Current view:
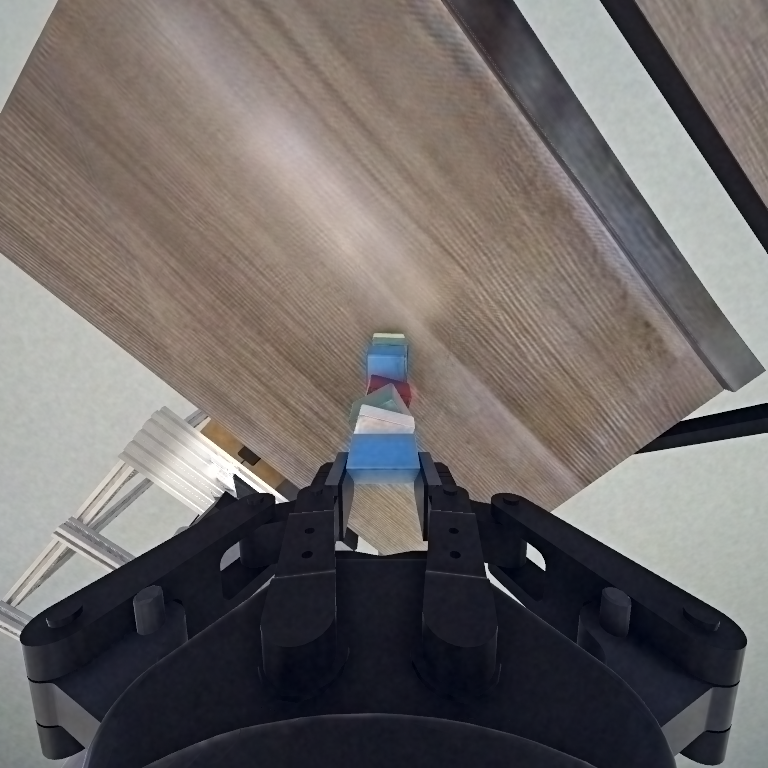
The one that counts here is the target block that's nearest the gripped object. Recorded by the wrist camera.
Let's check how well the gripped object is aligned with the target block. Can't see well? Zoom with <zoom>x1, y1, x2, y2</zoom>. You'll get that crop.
<zoom>290, 360, 450, 520</zoom>
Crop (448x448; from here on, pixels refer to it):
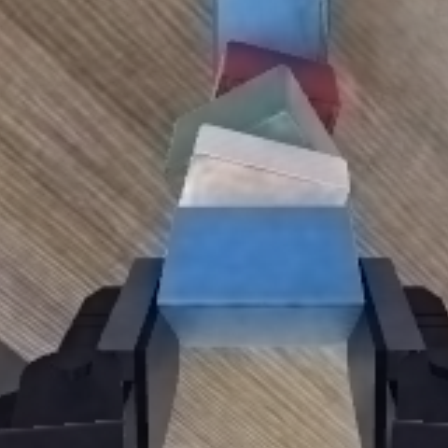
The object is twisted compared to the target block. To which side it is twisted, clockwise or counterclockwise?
Counterclockwise
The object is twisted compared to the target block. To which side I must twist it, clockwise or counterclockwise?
Clockwise
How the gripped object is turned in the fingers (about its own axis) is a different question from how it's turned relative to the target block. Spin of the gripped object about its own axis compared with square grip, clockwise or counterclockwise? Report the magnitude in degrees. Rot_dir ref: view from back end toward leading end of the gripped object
counterclockwise, 0.2 degrees
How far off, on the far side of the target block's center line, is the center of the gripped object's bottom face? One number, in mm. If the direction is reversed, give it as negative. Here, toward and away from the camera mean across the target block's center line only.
-2.2
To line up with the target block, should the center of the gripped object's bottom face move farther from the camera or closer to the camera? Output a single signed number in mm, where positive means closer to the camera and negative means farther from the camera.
-2.2
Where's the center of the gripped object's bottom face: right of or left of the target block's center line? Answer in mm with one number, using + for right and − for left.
2.0
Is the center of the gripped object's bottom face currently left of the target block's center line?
no
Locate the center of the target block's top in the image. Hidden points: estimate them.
(253, 236)
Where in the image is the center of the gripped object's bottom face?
(263, 274)
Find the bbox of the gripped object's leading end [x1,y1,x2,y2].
[175, 201, 349, 342]
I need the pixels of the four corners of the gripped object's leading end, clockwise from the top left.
(175, 202), (349, 201), (346, 342), (182, 342)
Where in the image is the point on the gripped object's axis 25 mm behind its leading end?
(261, 365)
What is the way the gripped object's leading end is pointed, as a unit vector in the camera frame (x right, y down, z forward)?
[0.01, -0.34, 0.94]
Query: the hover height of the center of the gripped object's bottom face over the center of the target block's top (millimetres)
17.4 mm
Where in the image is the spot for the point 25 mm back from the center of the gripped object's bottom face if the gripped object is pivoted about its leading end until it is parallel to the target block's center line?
(261, 363)
